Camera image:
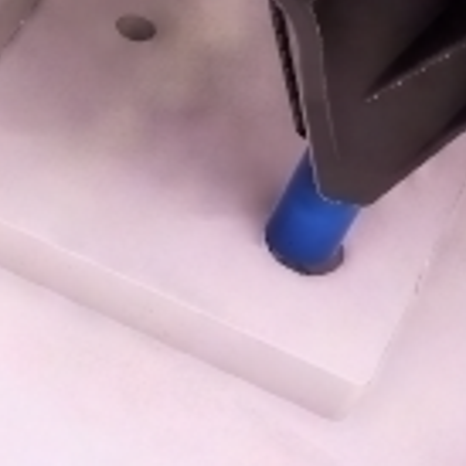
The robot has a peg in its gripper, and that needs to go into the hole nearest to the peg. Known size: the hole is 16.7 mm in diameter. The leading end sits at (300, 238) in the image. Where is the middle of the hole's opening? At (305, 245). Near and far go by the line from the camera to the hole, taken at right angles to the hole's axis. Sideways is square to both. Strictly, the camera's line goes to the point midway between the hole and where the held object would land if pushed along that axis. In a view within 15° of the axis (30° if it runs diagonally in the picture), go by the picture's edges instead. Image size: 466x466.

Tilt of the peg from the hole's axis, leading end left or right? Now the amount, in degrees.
0°

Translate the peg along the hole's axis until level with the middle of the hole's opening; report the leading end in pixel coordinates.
(297, 243)

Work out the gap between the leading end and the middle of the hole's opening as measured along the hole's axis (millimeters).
1.8 mm

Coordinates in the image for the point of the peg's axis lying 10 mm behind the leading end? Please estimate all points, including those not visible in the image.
(318, 206)

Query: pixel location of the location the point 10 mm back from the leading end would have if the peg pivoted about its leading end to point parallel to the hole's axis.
(318, 207)
